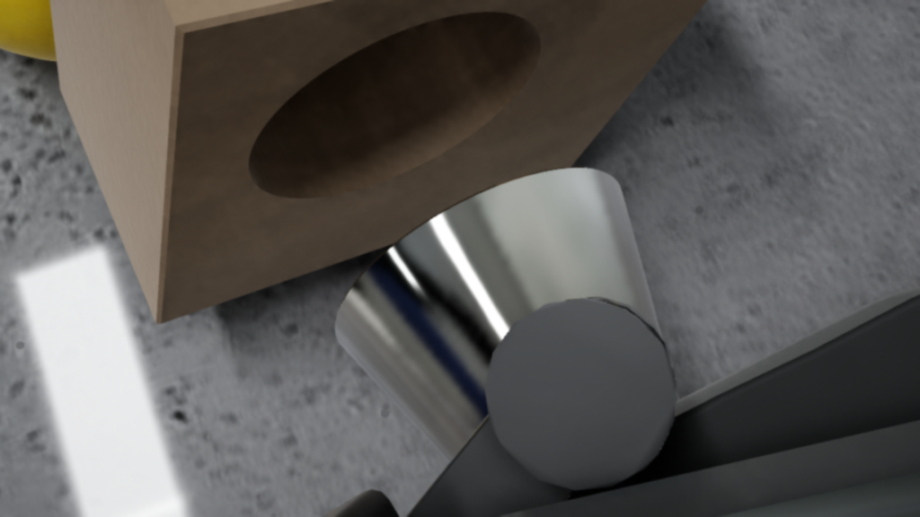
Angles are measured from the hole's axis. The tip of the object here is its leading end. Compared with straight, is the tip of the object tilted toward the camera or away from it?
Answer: The tip is tilted 9° away from the camera.

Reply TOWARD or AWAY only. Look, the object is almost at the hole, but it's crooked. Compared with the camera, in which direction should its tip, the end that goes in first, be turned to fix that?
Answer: TOWARD
